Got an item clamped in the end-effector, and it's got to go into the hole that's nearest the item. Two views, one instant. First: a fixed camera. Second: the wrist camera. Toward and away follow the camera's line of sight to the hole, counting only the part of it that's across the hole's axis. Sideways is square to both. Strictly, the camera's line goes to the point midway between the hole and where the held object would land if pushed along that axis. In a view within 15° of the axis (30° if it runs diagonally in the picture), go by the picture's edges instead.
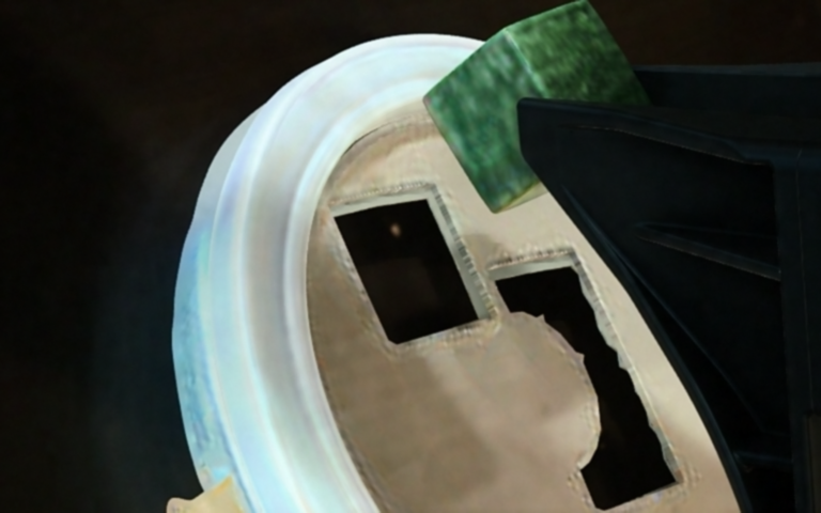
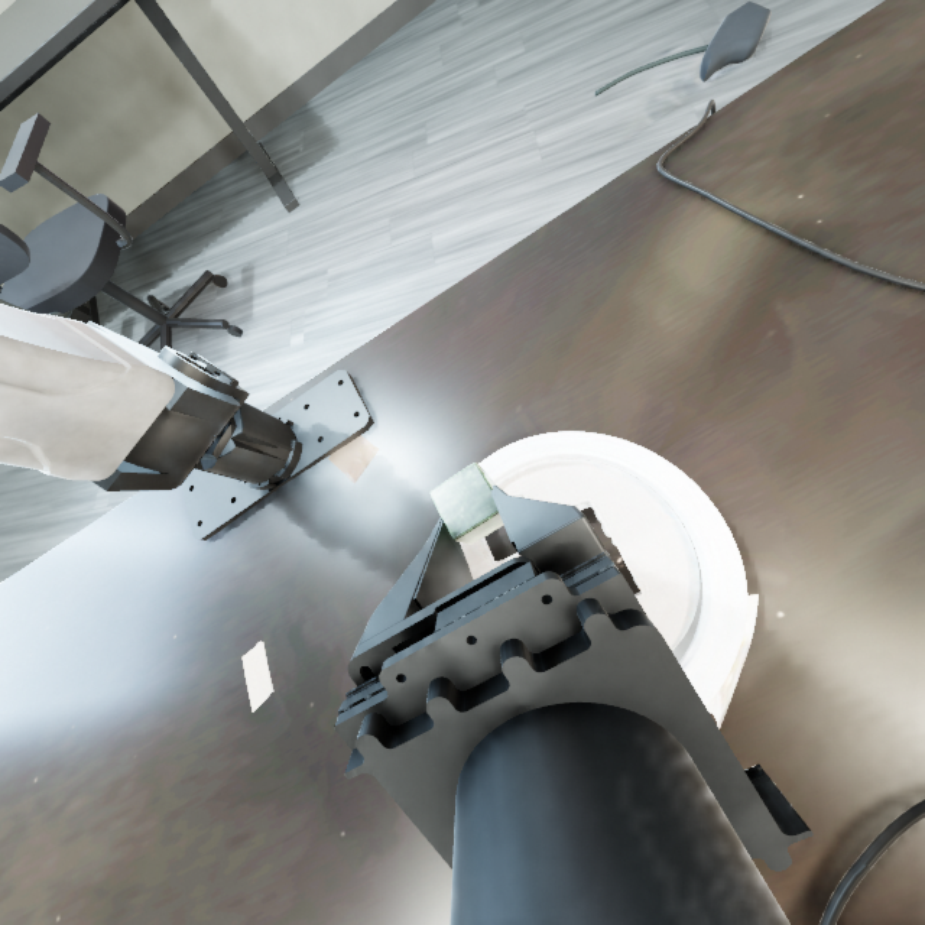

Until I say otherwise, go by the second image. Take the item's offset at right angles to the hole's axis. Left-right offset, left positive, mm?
10.4 mm

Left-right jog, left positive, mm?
-10.4 mm

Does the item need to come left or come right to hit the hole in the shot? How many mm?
Right, 10.4 mm

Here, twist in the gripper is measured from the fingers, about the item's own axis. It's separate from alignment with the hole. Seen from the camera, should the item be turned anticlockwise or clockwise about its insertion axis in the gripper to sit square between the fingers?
Clockwise

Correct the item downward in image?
Yes

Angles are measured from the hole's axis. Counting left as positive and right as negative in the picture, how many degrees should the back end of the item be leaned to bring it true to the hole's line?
-3.6°

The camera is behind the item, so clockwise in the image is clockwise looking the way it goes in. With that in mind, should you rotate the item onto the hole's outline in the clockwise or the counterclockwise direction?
Rotate it in the clockwise direction.

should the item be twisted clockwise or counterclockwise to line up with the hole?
clockwise
